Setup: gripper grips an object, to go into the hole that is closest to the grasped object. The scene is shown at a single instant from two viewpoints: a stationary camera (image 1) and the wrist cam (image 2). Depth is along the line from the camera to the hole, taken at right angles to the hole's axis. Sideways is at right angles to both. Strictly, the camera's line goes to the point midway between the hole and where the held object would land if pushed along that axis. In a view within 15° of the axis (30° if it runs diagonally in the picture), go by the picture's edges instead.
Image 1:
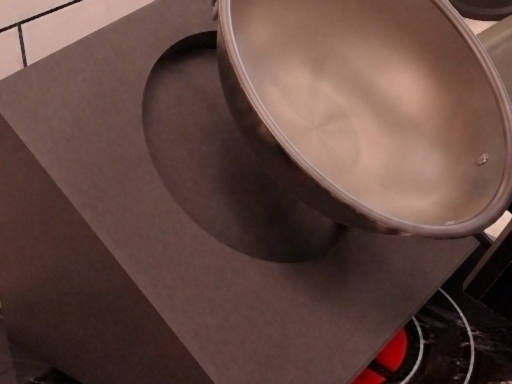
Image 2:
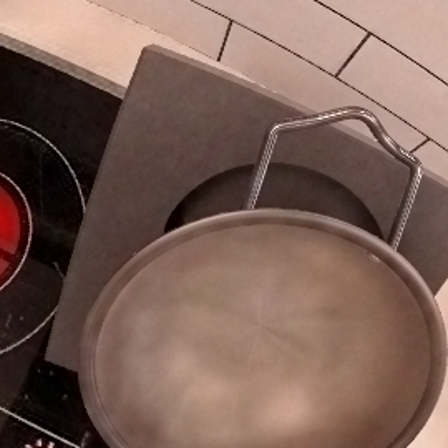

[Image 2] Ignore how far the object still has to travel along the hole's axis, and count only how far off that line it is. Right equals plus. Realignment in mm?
2.8 mm
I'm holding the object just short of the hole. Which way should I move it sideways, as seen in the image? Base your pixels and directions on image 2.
Right.
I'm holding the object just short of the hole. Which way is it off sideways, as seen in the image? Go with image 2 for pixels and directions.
Left.
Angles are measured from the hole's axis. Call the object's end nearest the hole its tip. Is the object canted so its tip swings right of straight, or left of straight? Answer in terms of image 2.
Left
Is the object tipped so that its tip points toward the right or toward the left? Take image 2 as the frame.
Its tip points toward the left.
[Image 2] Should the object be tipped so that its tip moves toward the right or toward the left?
Its tip should move toward the right.
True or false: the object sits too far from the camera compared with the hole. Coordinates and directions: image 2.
True
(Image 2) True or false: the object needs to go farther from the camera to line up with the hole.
False
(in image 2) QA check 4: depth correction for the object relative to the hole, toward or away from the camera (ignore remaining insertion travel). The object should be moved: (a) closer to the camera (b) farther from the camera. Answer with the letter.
a
